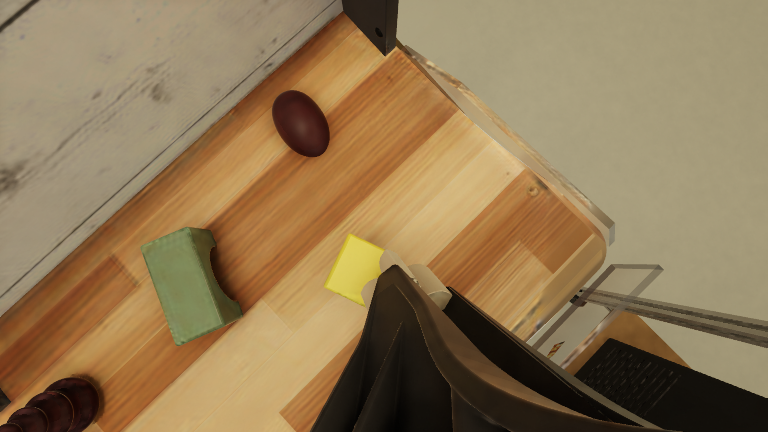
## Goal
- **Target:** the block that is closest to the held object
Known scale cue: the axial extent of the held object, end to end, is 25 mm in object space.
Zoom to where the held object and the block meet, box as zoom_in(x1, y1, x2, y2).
zoom_in(300, 180, 540, 420)
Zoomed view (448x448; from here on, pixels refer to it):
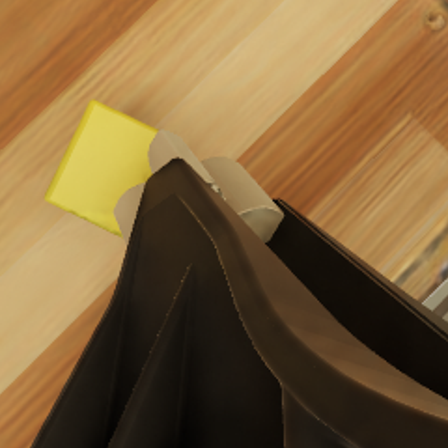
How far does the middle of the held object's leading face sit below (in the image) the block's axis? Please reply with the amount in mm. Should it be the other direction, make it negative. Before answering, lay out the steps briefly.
Leading end at (177, 188), block at (115, 171)
Gap along the axis ≈ 13.1 mm
Pushed straight on, it lands at (175, 183)
Its miss has a component of 11.8 px down in the image
Scale that way ≈ 3.9 px/mm
Offset = 11.8 / 3.9 = 3.0 mm
Answer: 3.0
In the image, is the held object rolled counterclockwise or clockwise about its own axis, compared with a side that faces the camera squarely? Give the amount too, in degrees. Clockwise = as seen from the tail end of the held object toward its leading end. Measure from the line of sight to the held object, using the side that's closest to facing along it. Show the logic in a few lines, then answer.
Across its leading end, its midline runs from (153, 229) to (202, 145)
Square to the camera, that would run from (135, 215) to (219, 160)
So it's rolled about 31° counterclockwise
Answer: 31 degrees counterclockwise
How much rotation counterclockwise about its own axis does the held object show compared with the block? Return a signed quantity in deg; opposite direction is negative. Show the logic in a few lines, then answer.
Across its leading end, its midline runs from (153, 229) to (202, 145)
Matched to the block, that would run from (154, 230) to (200, 145)
So it's rolled about 2° clockwise
Answer: -2
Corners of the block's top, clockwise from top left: (90, 97), (188, 143), (140, 247), (41, 200)
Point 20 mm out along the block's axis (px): (110, 177)
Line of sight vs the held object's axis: 33 degrees
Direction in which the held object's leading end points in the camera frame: [-0.27, -0.30, 0.92]
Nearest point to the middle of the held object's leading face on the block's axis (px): (112, 175)
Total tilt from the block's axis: 28 degrees
